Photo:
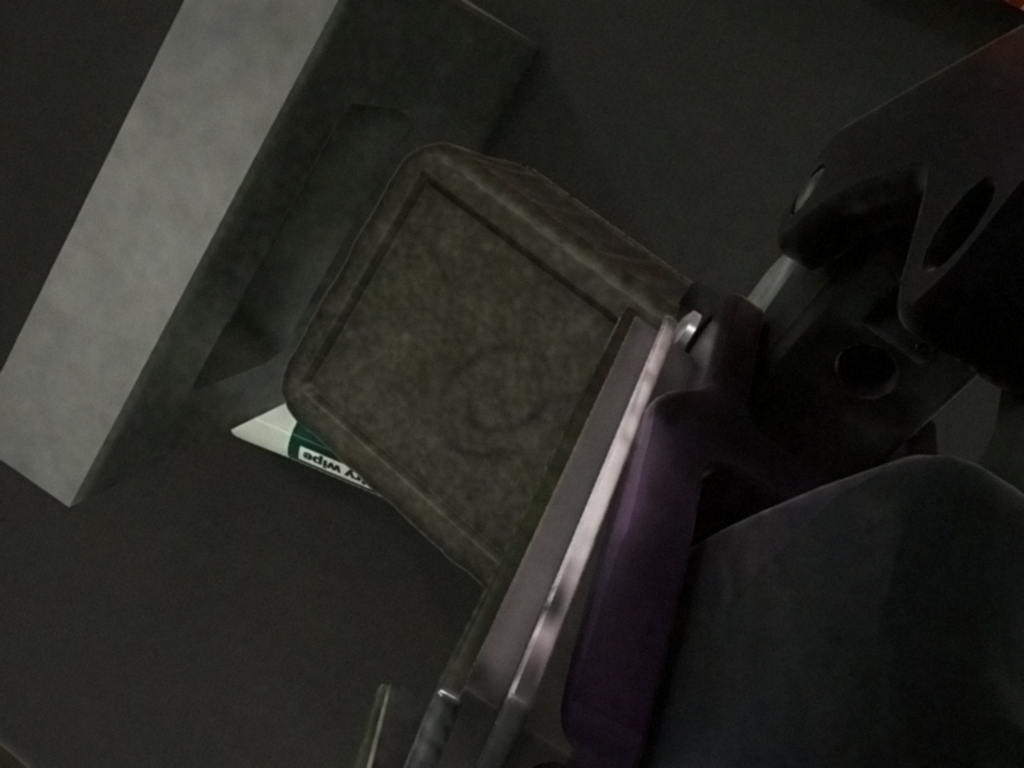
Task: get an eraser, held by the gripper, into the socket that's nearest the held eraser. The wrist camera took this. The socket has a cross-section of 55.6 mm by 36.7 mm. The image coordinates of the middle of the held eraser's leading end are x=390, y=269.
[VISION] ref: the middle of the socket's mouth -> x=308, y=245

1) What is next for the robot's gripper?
Swing the eraser's back end 4.6 degrees toward the top of the picture and 16.1 degrees to the far side, pivoting on its leading end. Move the eraser 4.3 mm toward the bottom of the picture and 10.2 mm to the far side. Then push it straight in.
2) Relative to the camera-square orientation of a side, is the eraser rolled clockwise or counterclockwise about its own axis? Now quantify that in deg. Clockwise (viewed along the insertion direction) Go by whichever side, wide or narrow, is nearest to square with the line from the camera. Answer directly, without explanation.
Counterclockwise, 16.4 degrees
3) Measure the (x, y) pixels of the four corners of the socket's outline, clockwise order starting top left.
x=348, y=99, x=416, y=111, x=276, y=359, x=187, y=393
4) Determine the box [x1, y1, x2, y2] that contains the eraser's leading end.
[268, 137, 502, 380]
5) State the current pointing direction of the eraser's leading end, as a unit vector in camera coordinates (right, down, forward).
[-0.73, -0.59, 0.35]
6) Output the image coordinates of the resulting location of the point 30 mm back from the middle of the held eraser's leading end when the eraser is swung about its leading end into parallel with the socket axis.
x=542, y=369
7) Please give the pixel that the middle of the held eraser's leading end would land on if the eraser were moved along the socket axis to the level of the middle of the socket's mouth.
x=307, y=214
